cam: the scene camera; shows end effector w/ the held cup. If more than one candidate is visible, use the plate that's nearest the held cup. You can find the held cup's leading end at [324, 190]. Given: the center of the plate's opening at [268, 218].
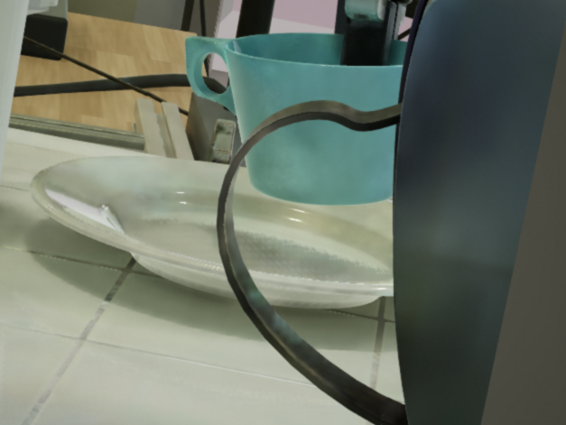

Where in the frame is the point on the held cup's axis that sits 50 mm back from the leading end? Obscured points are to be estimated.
[332, 81]

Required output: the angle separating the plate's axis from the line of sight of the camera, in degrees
77°

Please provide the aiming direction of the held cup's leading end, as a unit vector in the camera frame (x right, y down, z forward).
[-0.06, 0.97, 0.24]

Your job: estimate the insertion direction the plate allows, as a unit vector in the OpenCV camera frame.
[-0.17, 0.96, 0.22]

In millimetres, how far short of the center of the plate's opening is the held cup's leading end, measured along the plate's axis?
15.1 mm

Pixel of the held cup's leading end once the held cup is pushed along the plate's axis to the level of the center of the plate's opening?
[318, 221]

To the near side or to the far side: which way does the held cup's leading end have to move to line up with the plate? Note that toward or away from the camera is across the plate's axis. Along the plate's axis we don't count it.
Near side

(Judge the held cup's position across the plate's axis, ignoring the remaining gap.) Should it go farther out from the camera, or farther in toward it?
Farther in toward the camera, 12.4 mm.

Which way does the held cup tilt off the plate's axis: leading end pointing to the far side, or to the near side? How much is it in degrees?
Far side, 1°

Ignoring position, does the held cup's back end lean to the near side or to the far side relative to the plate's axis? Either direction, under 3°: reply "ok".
ok

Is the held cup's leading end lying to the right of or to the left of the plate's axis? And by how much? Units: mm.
Right, 22.6 mm

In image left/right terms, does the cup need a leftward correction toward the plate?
Yes

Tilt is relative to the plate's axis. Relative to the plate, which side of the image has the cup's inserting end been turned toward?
Right

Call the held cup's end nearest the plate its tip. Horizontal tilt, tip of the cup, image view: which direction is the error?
Right
